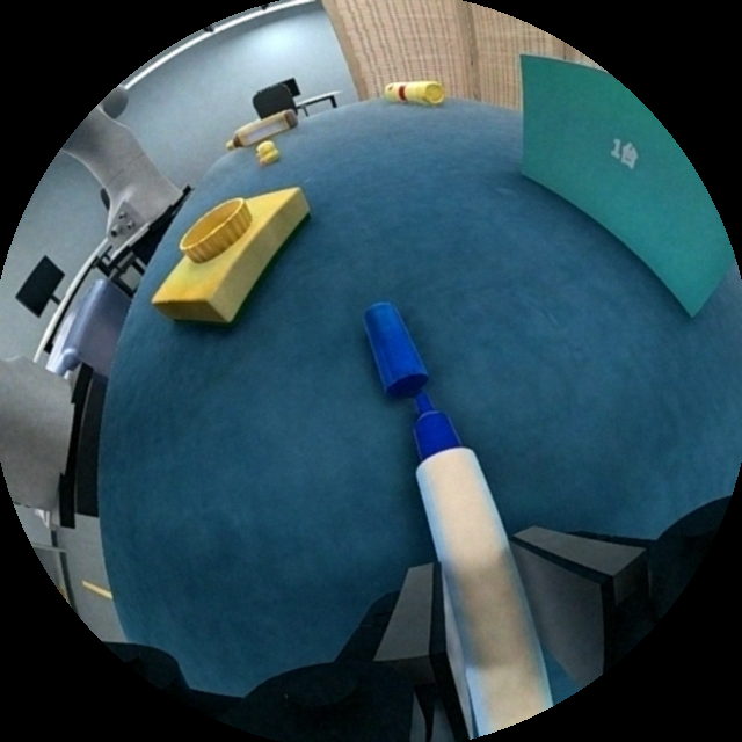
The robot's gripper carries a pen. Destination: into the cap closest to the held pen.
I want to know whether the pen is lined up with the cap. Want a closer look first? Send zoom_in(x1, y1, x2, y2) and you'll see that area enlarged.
zoom_in(350, 310, 530, 490)
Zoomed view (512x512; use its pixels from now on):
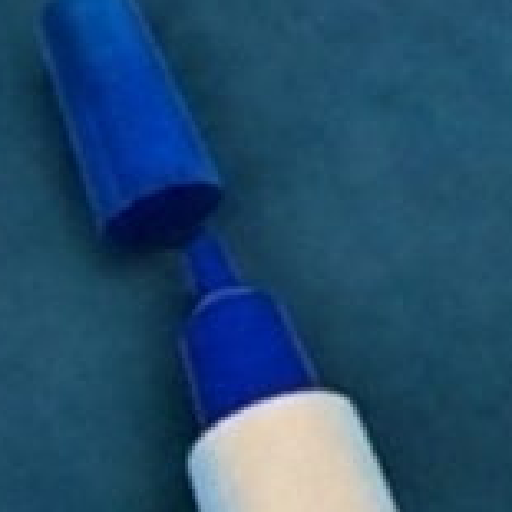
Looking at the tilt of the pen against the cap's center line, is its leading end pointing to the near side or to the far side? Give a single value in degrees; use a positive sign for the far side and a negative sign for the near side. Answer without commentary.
20
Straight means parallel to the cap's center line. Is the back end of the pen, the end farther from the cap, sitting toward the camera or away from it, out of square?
Toward the camera
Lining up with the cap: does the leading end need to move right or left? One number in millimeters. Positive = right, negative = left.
-3
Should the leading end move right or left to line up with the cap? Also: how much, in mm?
Left, 3 mm
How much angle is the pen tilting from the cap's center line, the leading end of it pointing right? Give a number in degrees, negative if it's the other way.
1
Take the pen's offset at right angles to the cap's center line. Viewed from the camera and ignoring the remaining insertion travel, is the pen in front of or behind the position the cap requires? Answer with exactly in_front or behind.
in_front
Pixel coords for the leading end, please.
[203, 249]
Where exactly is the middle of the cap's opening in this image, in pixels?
[163, 216]
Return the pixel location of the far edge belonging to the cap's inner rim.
[172, 236]
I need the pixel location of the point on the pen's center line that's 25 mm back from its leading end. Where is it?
[281, 466]
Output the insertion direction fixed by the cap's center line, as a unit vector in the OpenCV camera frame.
[-0.27, -0.84, 0.48]
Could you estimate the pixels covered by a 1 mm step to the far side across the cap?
3.6
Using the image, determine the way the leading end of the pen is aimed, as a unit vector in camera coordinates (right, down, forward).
[-0.14, -0.65, 0.74]
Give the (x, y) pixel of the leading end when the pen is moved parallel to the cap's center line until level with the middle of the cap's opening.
[182, 197]
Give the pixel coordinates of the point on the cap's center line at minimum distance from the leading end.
[183, 267]
